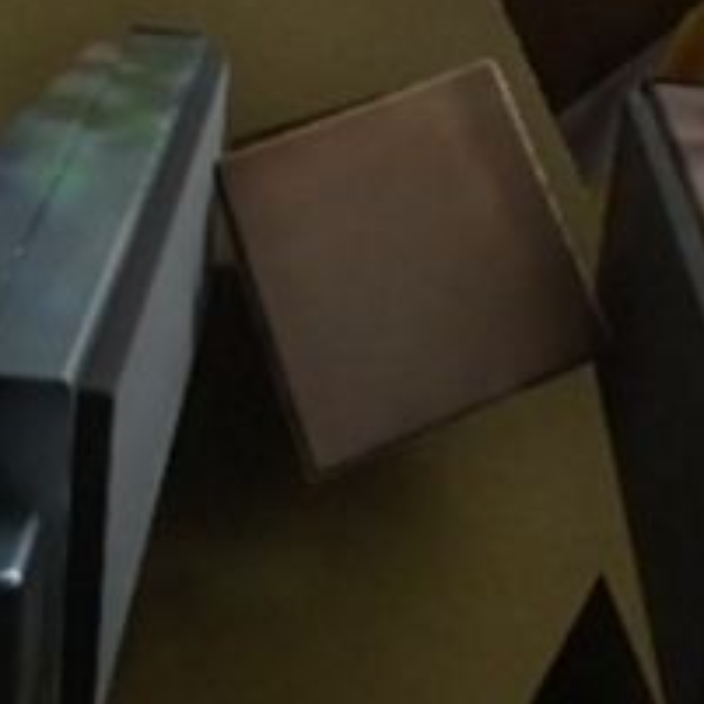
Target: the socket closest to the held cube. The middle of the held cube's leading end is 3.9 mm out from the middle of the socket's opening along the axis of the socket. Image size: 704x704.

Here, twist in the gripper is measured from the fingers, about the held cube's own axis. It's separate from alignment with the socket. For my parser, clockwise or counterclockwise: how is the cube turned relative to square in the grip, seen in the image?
counterclockwise
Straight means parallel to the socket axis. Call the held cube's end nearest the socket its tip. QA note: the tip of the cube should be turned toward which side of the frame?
Left
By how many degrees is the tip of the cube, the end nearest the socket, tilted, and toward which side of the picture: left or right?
13° to the right
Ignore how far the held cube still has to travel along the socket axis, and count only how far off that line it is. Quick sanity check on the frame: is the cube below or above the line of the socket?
Below
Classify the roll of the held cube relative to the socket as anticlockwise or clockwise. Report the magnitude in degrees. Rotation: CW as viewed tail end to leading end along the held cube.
0 degrees
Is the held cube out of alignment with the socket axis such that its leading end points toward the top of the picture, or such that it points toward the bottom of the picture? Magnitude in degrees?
up, 8 degrees
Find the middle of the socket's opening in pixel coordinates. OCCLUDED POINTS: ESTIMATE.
[395, 227]
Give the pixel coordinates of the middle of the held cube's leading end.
[389, 295]
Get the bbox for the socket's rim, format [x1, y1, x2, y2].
[225, 71, 563, 414]
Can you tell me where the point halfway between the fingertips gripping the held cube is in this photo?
[413, 173]
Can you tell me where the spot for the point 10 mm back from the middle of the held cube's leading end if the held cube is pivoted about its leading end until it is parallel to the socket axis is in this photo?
[432, 256]
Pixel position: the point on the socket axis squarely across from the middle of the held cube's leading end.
[410, 212]
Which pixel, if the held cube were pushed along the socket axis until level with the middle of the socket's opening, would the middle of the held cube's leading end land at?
[375, 308]
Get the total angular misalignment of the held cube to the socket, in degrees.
15 degrees
